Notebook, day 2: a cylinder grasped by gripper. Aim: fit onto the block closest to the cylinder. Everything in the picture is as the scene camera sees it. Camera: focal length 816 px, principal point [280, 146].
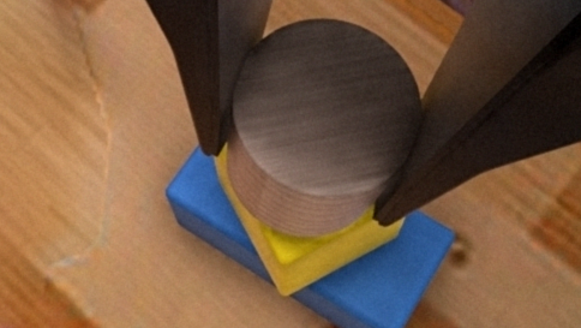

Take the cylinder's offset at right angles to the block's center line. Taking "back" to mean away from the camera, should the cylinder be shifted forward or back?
back

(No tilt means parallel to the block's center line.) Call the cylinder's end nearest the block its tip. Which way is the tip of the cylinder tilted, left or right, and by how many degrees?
Left, 6 degrees

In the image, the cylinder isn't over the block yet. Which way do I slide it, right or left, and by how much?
Right, 1 mm

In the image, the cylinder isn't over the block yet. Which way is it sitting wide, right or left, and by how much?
Left, 1 mm

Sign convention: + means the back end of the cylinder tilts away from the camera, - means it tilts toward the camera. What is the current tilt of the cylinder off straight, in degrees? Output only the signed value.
-3

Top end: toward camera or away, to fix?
away
